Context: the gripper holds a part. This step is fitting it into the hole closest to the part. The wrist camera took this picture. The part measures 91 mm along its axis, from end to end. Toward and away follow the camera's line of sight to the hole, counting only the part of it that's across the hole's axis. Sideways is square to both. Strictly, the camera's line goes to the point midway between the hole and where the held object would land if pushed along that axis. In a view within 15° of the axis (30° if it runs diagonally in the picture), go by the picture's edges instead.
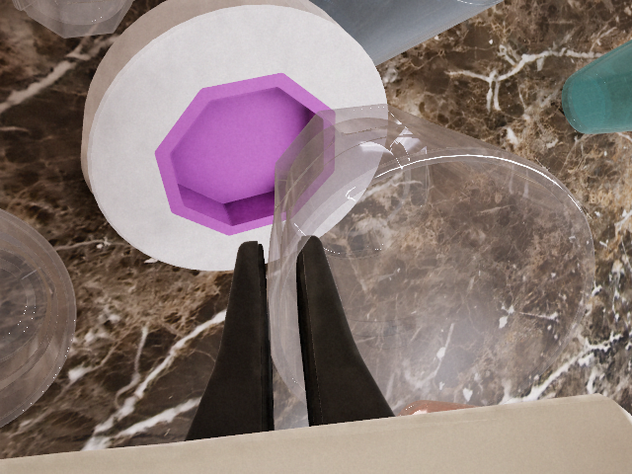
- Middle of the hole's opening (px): (252, 162)
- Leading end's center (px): (354, 183)
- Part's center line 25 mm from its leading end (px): (370, 207)
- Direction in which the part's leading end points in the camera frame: [-0.15, -0.45, 0.88]
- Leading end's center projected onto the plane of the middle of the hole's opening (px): (322, 138)
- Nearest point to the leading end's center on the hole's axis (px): (277, 211)
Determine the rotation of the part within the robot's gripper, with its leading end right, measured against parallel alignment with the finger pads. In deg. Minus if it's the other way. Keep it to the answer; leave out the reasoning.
-4
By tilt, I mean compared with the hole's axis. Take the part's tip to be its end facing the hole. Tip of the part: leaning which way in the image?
Right
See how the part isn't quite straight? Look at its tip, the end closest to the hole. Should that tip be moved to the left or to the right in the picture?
Left
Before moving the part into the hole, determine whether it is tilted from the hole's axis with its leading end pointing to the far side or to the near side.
Far side
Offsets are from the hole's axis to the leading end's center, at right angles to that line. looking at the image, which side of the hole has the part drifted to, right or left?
right
